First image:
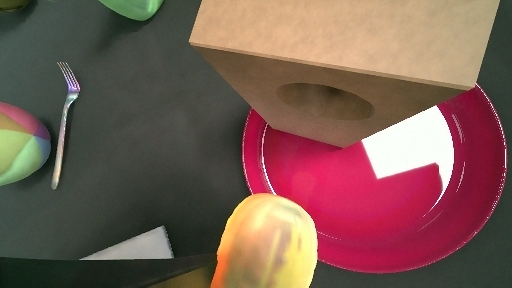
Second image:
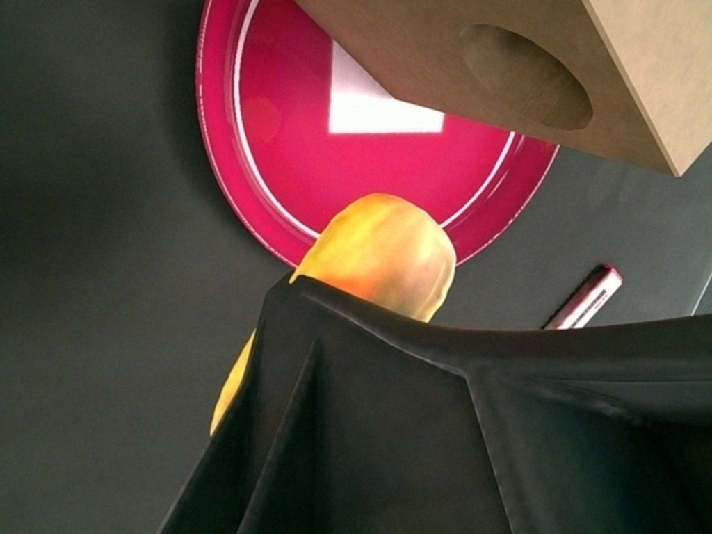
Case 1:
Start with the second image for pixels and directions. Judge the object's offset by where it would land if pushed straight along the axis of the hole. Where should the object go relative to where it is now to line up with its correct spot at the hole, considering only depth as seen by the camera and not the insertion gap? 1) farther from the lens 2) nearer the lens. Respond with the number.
1

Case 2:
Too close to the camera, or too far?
Too close.
